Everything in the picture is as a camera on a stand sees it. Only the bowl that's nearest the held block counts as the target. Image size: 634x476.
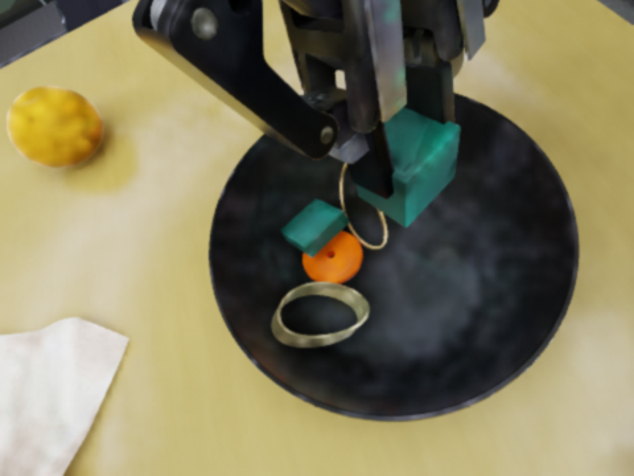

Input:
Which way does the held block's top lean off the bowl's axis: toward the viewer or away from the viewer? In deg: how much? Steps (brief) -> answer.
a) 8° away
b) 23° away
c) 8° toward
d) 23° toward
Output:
If it were straight, the held block would be seen about 29° from end-on
It's seen about 37° from end-on
Its top leans 37 - 29 = 8° away from the viewer, so its leading end points toward the viewer
=> a
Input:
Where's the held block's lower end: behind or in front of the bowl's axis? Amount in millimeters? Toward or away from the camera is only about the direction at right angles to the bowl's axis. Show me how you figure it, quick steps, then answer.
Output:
Leading end at (405, 186), bowl at (370, 222)
Gap along the axis ≈ 4.2 mm
Pushed straight in, it lands at (405, 191)
Its miss has a component of 28.6 px away from the viewer
Scale that way ≈ 1.85 px/mm
Offset = 28.6 / 1.85 = 15.5 mm
=> 15.5 mm behind
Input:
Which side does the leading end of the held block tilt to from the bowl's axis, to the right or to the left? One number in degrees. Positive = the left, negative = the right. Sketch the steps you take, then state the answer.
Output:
Leading end at (405, 186)
20 mm back along its center line: (403, 159)
If it were straight, that would be at (405, 164)
The difference has a component of 1.6 px to the left
At about 2.41 px/mm, that's 1.6 / 2.41 = 0.7 mm
Its top leans asin(0.7 / 20) = 2° that way, so its leading end points to the right
=> -2
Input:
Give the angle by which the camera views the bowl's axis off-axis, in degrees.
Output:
24
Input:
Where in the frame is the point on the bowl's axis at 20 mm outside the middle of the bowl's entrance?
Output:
(367, 203)
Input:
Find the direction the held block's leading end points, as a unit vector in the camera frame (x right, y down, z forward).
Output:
[0.27, 0.53, 0.81]
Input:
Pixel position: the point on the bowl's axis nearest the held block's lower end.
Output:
(370, 218)
